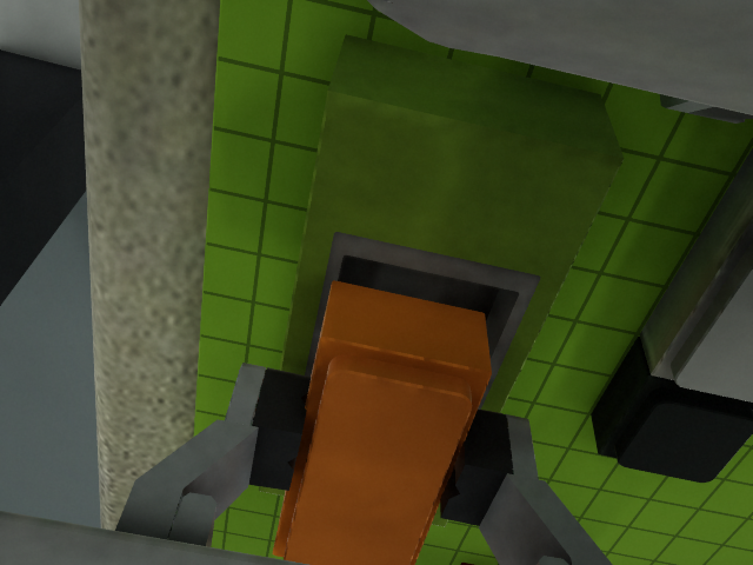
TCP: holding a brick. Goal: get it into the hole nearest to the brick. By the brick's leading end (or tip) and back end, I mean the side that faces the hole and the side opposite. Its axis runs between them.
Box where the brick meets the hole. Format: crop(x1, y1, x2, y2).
crop(240, 145, 660, 565)
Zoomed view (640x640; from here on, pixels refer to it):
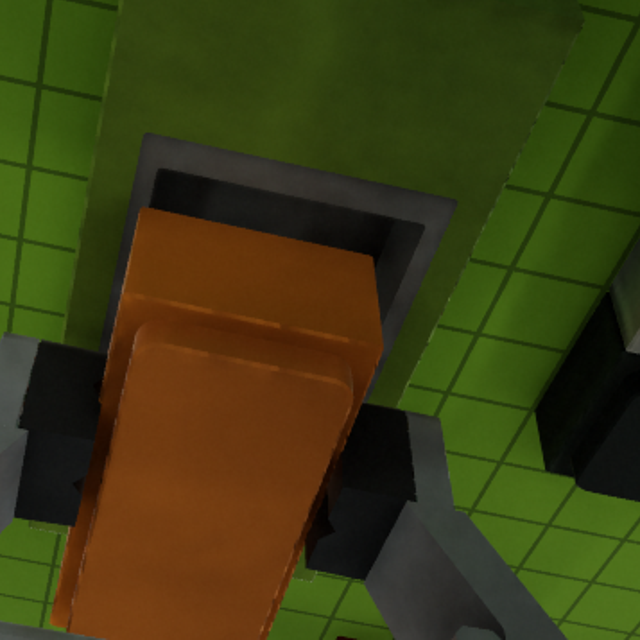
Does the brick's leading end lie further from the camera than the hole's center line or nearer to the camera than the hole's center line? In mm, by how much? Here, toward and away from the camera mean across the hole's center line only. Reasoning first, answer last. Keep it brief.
Leading end at [206, 403], hole at [236, 368]
Gap along the axis ≈ 5.6 mm
Pushed straight in, it lands at [209, 375]
Its miss has a component of 10.0 px further from the camera
Scale that way ≈ 4.53 px/mm
Offset = 10.0 / 4.53 = 2.2 mm
Answer: further, 2.2 mm
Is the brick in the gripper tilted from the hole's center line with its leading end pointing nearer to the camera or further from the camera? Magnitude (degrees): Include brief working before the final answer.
If it were straight, the brick would be seen about 49° from end-on
It's seen about 43° from end-on
Its back end leans 49 - 43 = 6° nearer to the camera, so its leading end points further from the camera
Answer: further, 6 deg
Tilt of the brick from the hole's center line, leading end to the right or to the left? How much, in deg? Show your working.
Leading end at [206, 403]
20 mm back along its center line: [197, 507]
If it were straight, that would be at [194, 518]
The difference has a component of 2.9 px to the right
At about 7.52 px/mm, that's 2.9 / 7.52 = 0.4 mm
Its back end leans asin(0.4 / 20) = 1° that way, so its leading end points to the left
Answer: left, 1 deg
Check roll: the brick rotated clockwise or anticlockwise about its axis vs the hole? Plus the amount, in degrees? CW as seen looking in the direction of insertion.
0 deg
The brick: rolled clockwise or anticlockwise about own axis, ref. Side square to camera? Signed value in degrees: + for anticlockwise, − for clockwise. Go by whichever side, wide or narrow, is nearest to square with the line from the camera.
-9
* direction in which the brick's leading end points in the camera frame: [0.06, -0.54, 0.84]
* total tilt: 6 deg
